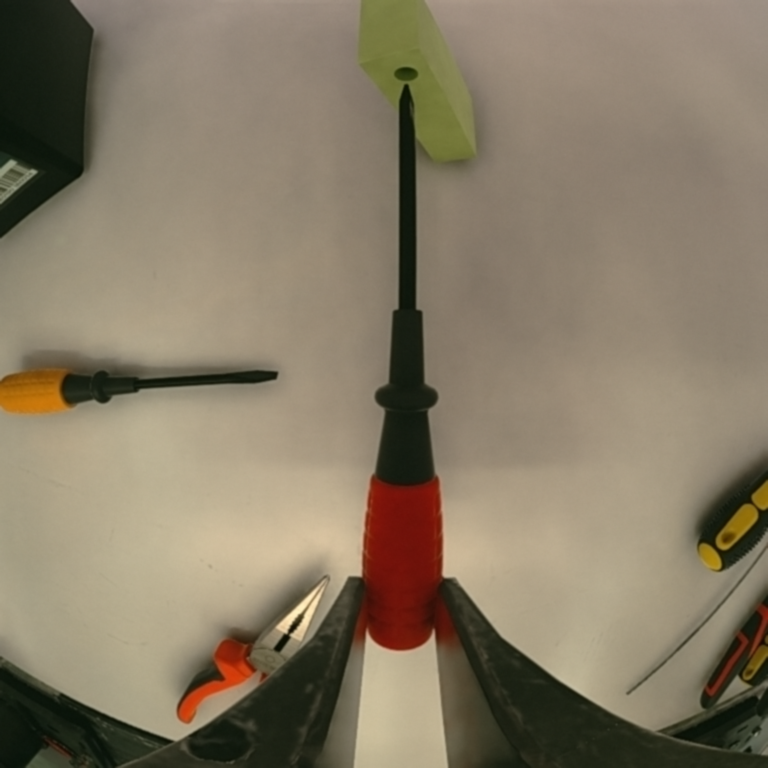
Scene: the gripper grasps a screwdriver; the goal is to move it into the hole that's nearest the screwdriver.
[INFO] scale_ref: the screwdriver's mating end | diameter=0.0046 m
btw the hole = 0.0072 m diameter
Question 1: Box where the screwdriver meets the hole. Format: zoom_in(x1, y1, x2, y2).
zoom_in(370, 40, 520, 190)
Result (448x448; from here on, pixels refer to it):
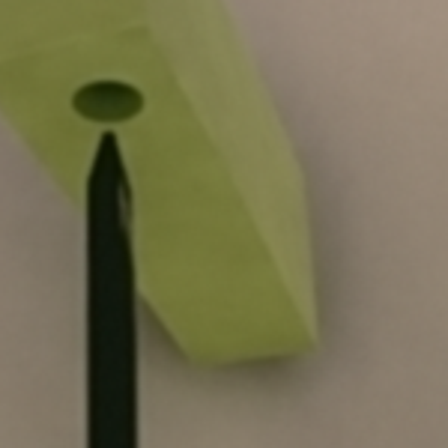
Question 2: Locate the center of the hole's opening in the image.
(108, 102)
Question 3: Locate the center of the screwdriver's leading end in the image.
(108, 134)
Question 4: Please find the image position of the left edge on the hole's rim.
(71, 102)
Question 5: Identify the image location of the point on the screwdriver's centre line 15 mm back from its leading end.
(110, 260)
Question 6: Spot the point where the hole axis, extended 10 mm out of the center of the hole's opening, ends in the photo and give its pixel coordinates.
(109, 176)
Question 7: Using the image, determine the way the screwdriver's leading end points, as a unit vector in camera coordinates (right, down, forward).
[0.01, -0.99, -0.12]
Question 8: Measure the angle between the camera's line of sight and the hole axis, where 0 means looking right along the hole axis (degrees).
50 deg
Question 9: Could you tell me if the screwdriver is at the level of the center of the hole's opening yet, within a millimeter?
No
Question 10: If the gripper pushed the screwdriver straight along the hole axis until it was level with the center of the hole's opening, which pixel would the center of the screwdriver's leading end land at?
(107, 90)
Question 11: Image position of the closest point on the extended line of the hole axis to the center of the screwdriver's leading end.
(108, 145)
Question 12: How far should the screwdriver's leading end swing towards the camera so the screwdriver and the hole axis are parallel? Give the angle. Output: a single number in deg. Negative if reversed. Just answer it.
-3
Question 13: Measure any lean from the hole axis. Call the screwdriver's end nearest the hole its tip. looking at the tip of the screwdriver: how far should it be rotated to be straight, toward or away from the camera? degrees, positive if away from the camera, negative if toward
+3°
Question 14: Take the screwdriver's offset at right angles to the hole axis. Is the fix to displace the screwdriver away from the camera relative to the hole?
Yes
